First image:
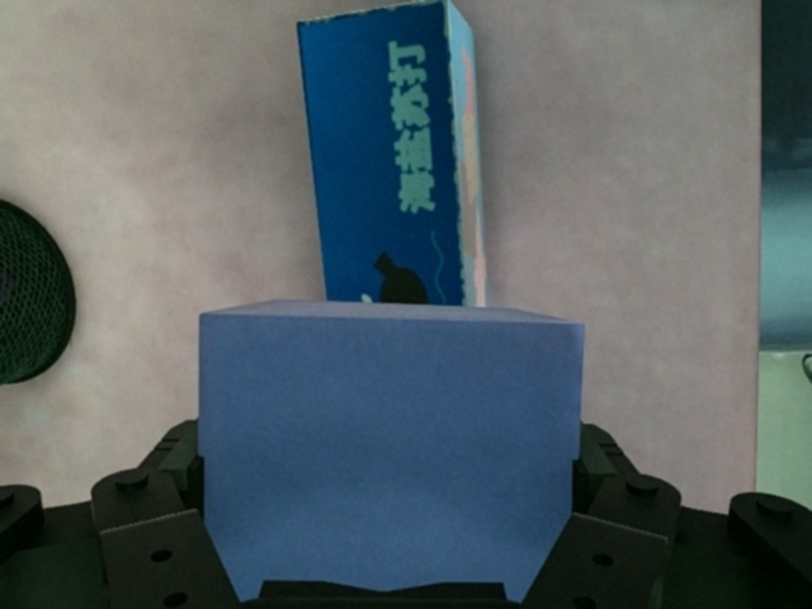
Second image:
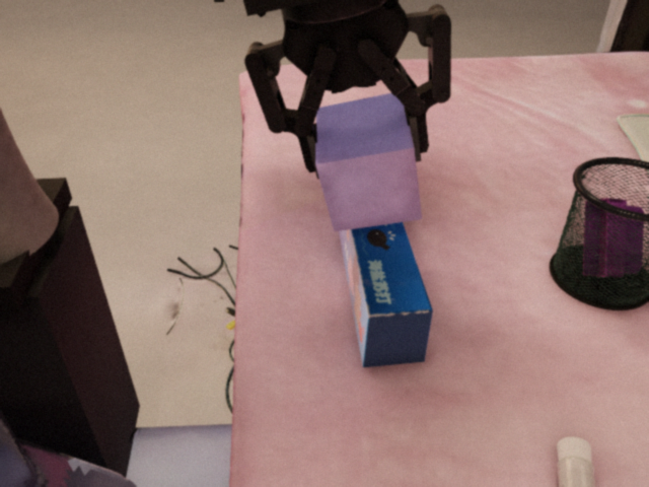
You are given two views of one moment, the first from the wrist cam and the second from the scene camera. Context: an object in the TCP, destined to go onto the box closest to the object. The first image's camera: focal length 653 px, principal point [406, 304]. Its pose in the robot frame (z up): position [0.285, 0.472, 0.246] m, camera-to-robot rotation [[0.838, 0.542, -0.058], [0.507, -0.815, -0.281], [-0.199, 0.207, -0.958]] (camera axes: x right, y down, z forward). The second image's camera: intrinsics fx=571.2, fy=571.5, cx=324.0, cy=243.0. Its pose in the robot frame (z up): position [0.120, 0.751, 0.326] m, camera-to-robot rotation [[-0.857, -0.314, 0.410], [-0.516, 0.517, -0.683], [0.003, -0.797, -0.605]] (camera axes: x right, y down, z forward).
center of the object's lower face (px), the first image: [390, 425]
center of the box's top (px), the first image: [400, 363]
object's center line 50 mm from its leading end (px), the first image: [388, 477]
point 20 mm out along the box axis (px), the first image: [385, 383]
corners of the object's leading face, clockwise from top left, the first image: [274, 298], [516, 308], [505, 549], [266, 541]
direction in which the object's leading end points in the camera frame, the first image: [-0.01, -0.03, 1.00]
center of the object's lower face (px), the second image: [375, 195]
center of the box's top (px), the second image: [376, 224]
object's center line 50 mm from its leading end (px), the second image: [365, 147]
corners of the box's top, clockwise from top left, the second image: [336, 162], [382, 161], [433, 310], [368, 314]
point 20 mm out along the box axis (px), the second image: [378, 203]
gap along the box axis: 20.0 mm
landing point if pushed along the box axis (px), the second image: [373, 215]
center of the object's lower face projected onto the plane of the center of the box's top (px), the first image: [404, 401]

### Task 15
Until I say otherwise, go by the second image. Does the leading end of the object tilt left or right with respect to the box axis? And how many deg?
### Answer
right, 11 degrees

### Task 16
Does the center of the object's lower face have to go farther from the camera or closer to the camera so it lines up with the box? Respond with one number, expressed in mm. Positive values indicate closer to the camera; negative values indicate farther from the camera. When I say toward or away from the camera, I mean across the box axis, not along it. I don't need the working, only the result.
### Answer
12.3

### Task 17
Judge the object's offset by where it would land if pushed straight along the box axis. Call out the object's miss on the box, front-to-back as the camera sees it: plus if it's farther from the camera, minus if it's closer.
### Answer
+12.3 mm

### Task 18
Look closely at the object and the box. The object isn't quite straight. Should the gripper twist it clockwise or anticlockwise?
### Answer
anticlockwise

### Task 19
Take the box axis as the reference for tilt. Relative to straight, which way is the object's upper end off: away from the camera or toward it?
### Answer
Its upper end is off toward the camera.

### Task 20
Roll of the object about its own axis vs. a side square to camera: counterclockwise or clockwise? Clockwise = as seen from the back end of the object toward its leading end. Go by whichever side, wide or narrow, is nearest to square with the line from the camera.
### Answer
clockwise
